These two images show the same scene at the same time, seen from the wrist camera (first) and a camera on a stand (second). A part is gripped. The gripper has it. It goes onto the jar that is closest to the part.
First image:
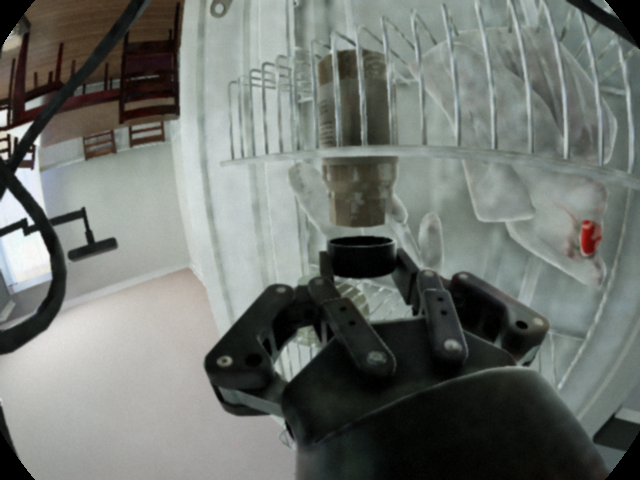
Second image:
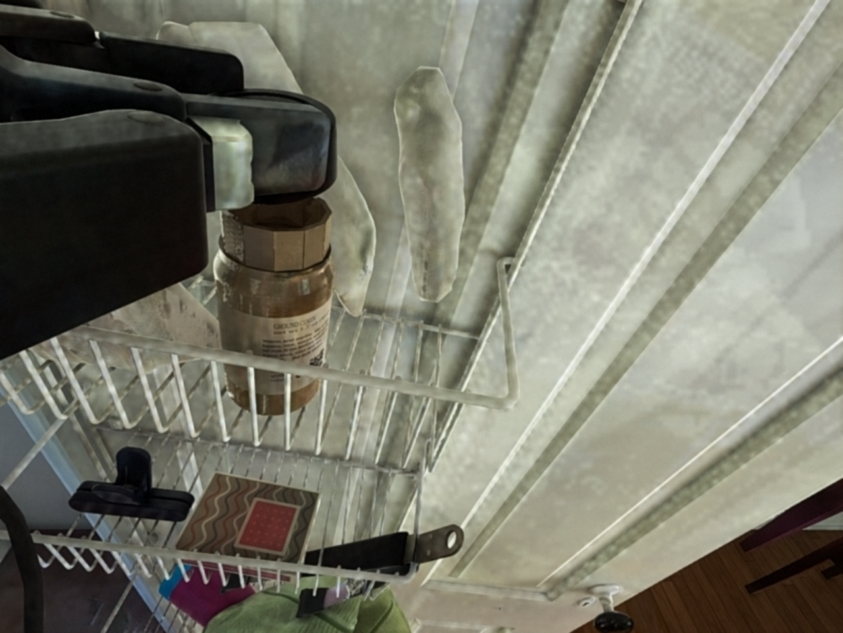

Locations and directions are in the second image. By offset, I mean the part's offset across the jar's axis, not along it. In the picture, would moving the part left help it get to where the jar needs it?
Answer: No
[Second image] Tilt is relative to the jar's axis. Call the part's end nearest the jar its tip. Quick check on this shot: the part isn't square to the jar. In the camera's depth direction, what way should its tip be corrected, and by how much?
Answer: Toward the camera, 6°
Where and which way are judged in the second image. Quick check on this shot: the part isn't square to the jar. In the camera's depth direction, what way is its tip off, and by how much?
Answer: Away from the camera, 6°
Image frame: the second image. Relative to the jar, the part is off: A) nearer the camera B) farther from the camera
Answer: A
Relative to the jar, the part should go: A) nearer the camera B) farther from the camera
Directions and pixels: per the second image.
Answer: B
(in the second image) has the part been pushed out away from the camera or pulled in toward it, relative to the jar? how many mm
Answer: pulled in toward the camera, 1.6 mm
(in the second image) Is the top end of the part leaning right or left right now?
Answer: Left
